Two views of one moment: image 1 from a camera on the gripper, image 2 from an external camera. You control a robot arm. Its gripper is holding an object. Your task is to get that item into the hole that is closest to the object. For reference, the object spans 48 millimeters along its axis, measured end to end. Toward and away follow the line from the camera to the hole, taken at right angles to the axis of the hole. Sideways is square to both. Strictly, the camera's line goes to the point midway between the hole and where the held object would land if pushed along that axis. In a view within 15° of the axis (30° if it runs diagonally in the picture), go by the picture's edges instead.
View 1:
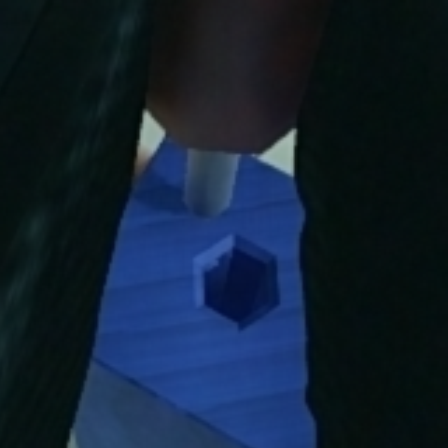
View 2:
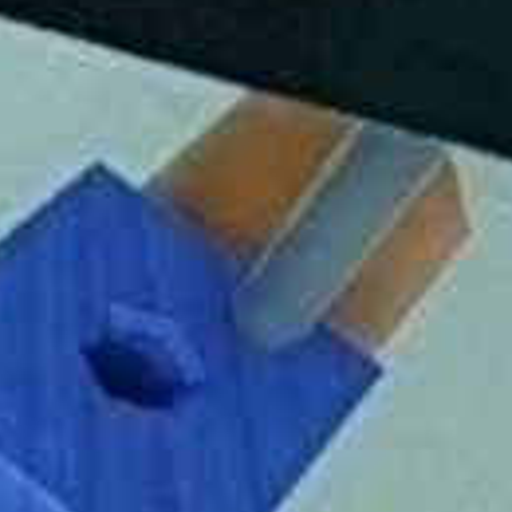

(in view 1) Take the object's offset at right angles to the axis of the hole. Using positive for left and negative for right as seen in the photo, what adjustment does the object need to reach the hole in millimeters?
-4 mm
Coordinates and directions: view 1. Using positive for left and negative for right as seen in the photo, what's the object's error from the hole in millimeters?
+4 mm
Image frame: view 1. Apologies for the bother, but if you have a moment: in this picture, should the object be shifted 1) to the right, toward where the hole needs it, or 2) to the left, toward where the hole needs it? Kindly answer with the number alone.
1
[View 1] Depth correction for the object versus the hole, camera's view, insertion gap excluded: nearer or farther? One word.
nearer
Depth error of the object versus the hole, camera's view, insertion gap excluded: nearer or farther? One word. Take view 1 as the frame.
farther
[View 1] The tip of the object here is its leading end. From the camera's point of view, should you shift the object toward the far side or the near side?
The near side
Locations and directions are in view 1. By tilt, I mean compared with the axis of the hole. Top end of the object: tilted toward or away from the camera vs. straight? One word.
away
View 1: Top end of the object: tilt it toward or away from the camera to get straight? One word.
toward
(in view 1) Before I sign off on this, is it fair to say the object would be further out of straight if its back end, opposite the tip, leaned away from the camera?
Yes
